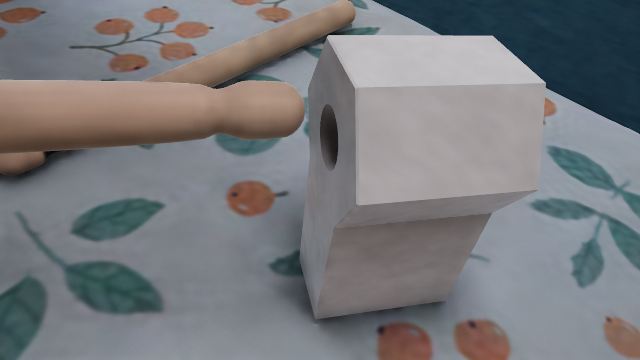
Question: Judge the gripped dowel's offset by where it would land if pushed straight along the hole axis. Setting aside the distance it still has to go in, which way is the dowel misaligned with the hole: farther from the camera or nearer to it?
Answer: Nearer
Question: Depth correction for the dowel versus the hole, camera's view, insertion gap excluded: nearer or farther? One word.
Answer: farther
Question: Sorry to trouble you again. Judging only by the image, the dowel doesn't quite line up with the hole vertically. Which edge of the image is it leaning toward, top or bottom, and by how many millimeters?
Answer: Top, 8.0 mm
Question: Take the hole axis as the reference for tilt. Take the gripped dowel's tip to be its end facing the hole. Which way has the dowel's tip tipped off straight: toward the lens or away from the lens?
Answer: Away from the lens, by 1.6°.
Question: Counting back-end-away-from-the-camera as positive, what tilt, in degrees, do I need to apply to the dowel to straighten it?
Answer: 1.6 degrees
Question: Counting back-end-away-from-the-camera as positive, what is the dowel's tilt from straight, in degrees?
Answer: -1.6 degrees
